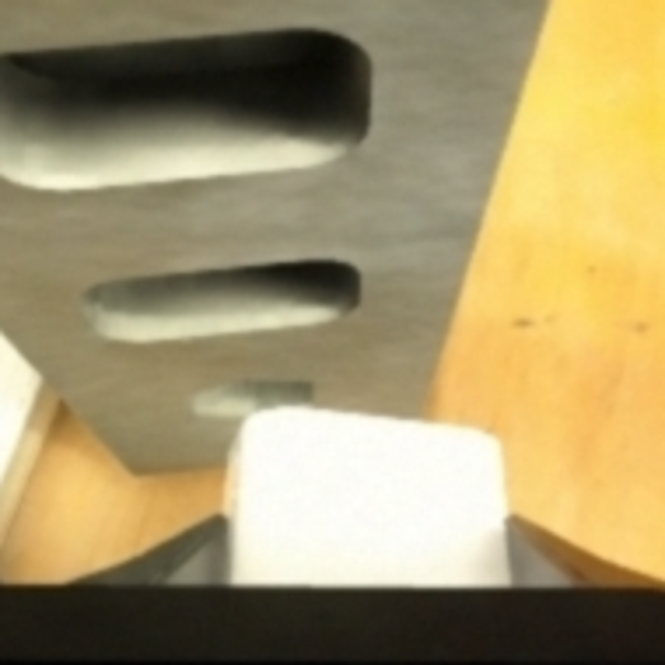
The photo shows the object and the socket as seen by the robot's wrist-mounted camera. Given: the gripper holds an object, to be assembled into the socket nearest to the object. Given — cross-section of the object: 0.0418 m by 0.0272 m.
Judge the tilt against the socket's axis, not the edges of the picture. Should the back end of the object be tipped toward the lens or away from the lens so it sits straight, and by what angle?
Away from the lens, 10°
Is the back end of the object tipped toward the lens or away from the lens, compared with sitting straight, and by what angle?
Toward the lens, 10°
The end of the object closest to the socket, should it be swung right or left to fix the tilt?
It should be swung left.
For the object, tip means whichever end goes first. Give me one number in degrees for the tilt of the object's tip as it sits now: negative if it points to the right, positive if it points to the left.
-7°
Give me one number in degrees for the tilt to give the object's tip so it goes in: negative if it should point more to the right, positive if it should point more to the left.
+7°
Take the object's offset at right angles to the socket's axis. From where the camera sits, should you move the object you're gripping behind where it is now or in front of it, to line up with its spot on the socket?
In front
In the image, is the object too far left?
No
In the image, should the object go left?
Yes
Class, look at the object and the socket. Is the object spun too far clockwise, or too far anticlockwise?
clockwise
